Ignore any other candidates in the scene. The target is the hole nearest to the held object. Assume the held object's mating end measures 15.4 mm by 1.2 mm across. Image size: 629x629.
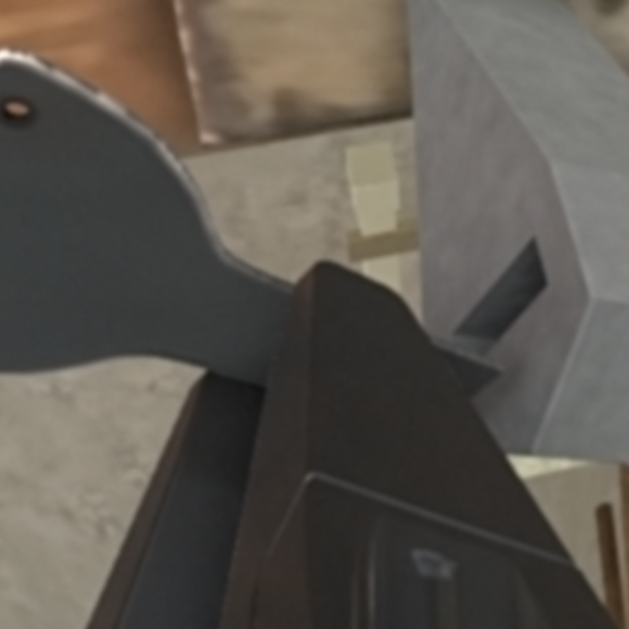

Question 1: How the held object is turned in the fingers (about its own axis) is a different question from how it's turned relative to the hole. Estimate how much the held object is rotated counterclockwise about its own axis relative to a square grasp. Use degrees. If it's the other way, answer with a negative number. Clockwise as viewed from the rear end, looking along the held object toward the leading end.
0
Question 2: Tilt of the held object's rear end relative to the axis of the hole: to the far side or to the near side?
near side
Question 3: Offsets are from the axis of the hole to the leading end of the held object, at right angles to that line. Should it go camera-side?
No.
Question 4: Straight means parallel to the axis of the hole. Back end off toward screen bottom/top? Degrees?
Toward screen top, 9°
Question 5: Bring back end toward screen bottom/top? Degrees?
Toward screen bottom, 9°
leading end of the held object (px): [468, 398]
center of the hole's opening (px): [496, 311]
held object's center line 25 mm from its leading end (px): [281, 339]
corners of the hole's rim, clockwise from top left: [534, 235], [548, 284], [461, 381], [451, 334]
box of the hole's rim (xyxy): [451, 235, 548, 381]
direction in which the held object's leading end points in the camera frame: [0.87, 0.30, 0.40]
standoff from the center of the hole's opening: 5.0 mm
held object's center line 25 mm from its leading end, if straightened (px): [267, 375]
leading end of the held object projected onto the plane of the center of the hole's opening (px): [504, 402]
